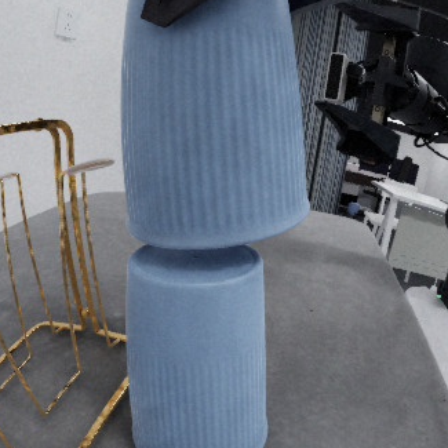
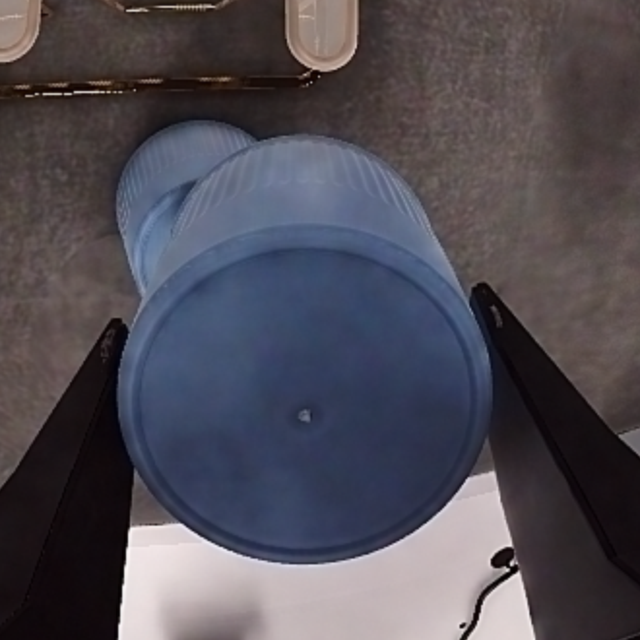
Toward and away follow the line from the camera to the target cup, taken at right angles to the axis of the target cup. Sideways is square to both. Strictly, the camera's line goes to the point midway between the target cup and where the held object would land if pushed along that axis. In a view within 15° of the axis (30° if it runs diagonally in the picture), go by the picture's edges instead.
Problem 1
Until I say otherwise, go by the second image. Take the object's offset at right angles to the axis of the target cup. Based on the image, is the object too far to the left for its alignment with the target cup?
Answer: No
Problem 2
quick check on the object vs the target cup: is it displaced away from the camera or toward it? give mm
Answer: away from the camera, 10.9 mm
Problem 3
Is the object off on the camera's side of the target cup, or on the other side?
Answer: the other side
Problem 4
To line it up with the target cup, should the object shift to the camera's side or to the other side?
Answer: the camera's side
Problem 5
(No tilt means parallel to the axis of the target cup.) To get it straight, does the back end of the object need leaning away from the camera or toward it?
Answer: Away from the camera
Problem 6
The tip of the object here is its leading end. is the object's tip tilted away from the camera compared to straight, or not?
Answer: yes
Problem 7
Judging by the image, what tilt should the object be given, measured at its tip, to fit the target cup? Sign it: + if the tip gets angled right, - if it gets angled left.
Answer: -8°
